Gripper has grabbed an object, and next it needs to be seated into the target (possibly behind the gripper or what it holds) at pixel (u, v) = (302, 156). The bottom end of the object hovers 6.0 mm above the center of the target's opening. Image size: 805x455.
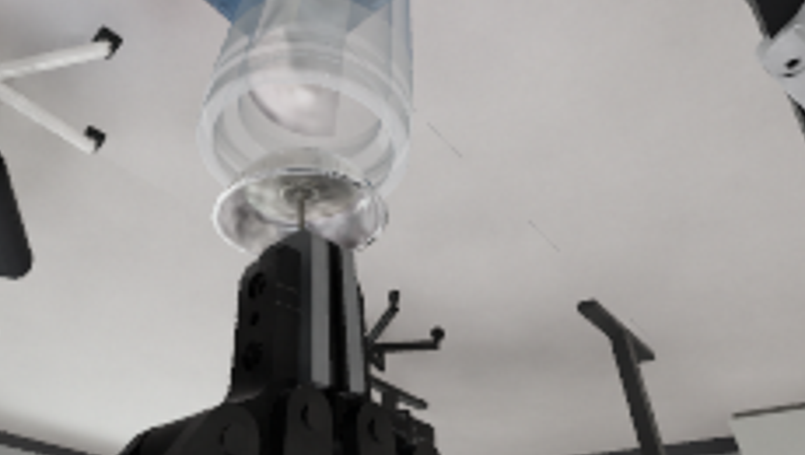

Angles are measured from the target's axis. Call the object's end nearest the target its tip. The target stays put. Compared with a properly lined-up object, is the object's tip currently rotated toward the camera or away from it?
The tip is rotated 4° toward the camera.

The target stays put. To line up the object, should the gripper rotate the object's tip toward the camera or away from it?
Rotate the tip 4° away from the camera.

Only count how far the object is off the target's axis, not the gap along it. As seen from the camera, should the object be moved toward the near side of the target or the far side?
near

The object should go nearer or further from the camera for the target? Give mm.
Nearer, 3.2 mm.

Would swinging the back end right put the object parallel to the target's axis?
no

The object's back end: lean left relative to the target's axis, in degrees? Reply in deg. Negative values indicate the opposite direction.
-6
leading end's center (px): [301, 179]
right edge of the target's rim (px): [393, 170]
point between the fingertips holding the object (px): [303, 276]
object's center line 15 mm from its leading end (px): [301, 223]
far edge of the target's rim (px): [294, 211]
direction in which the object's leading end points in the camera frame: [-0.04, -0.81, 0.58]
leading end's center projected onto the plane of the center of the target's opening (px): [303, 163]
